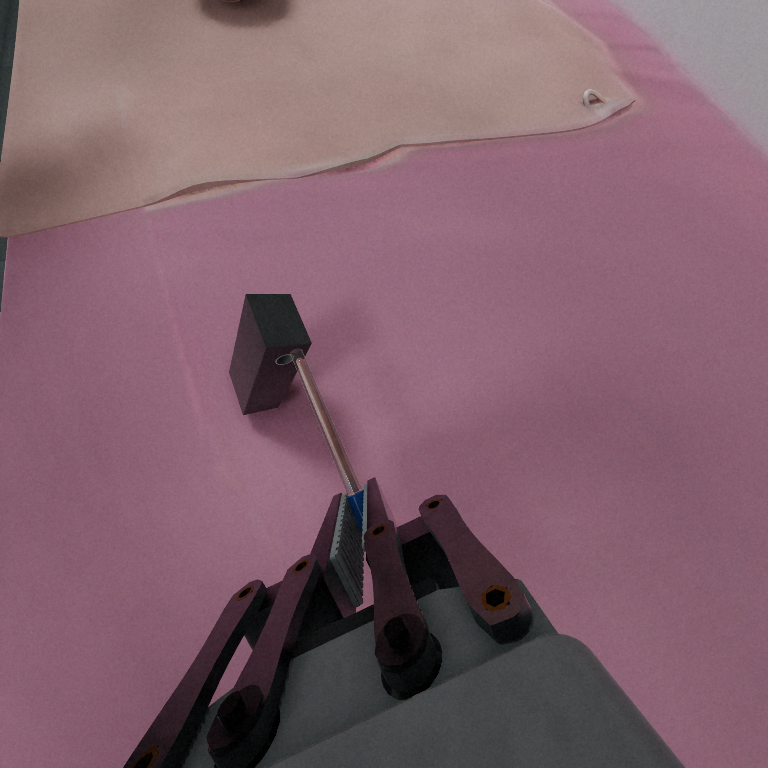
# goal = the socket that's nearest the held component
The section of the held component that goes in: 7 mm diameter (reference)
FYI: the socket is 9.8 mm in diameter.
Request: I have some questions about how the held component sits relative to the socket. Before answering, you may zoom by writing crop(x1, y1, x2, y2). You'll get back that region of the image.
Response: crop(250, 300, 350, 400)
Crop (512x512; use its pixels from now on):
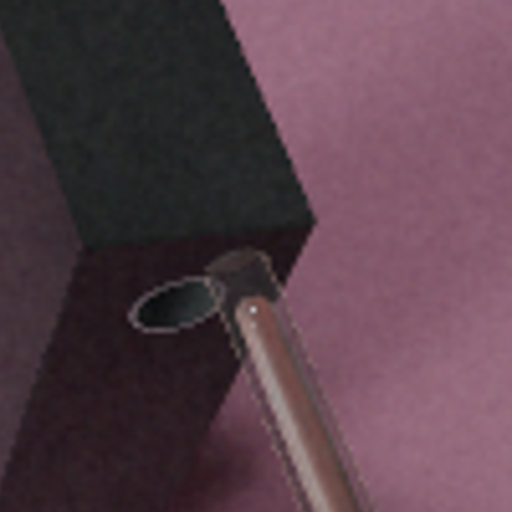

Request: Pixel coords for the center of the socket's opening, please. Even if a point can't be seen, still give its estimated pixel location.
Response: [179, 305]

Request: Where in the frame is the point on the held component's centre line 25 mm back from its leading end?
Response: [319, 466]

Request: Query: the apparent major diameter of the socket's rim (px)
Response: 89 px

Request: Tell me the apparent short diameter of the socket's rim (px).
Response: 41 px

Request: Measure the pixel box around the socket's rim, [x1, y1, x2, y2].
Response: [136, 281, 221, 328]

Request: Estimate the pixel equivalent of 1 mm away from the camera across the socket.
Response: 4.2

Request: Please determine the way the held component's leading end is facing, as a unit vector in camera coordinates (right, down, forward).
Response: [-0.42, -0.89, 0.18]

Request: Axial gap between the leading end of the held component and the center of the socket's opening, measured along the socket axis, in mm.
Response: 2 mm

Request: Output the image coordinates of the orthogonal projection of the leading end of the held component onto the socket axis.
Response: [185, 322]

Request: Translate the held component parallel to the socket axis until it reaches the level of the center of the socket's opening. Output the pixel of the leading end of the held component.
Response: [226, 243]

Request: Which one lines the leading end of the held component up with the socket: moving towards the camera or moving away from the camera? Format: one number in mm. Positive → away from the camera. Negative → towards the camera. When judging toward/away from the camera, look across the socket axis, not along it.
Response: 10

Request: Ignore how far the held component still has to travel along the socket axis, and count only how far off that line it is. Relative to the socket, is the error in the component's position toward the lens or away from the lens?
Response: Toward the lens

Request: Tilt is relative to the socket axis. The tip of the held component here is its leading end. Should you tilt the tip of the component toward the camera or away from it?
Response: away

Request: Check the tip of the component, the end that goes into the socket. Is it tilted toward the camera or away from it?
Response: Toward the camera
